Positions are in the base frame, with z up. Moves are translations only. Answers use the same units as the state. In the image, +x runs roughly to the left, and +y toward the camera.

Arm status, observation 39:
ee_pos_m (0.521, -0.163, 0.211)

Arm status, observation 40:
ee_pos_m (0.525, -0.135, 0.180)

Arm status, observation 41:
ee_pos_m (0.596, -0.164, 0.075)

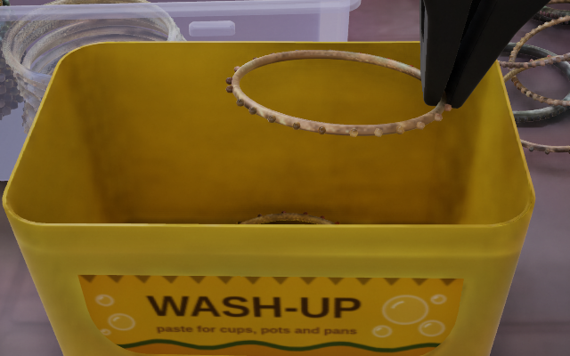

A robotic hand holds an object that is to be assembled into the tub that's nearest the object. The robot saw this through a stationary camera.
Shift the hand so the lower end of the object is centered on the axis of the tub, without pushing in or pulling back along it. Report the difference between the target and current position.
(0.018, 0.002, 0.000)
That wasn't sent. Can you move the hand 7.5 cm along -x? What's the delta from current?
(-0.075, 0.000, 0.000)
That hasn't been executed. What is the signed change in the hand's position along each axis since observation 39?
(0.075, -0.001, -0.136)
